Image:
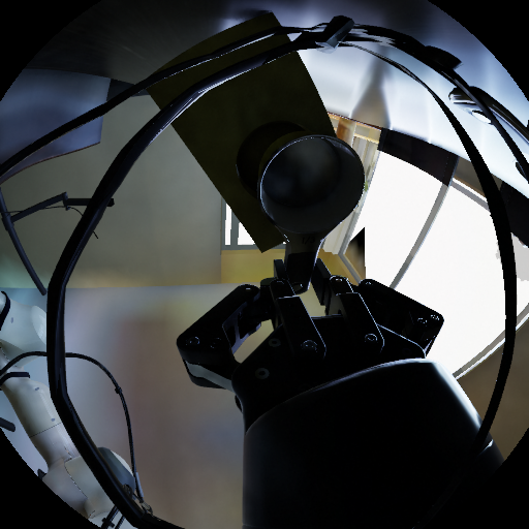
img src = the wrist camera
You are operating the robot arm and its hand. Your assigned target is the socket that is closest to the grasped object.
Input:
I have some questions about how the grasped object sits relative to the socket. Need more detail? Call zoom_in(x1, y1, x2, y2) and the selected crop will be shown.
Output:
zoom_in(200, 40, 400, 240)
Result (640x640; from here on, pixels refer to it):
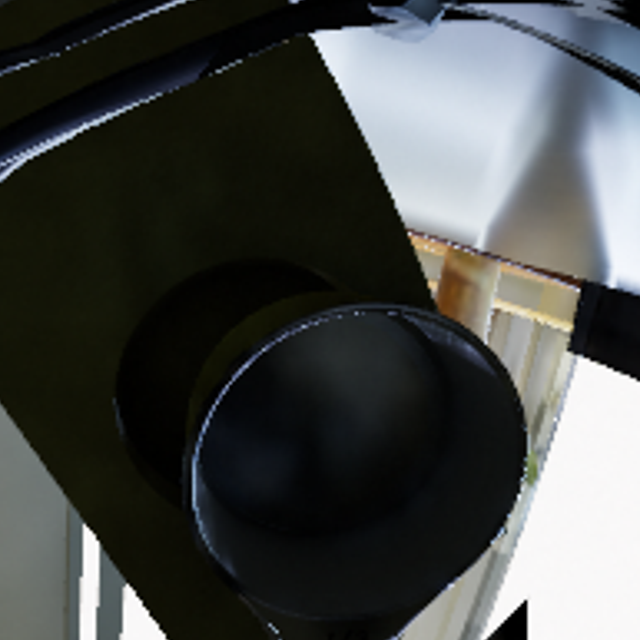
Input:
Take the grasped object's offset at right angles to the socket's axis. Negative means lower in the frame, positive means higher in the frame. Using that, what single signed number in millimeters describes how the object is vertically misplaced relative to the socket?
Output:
-1.8 mm
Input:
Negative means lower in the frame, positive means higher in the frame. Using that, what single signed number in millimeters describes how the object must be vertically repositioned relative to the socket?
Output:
+1.8 mm
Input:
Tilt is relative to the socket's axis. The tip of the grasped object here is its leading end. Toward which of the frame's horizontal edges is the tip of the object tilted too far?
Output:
Toward the top edge
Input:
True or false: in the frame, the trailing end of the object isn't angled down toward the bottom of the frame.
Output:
False
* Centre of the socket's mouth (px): [262, 399]
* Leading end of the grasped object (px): [324, 422]
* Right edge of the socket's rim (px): [397, 403]
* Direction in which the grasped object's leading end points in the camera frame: [-0.13, -0.72, 0.69]
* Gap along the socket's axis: 11.8 mm
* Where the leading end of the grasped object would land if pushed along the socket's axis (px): [309, 407]
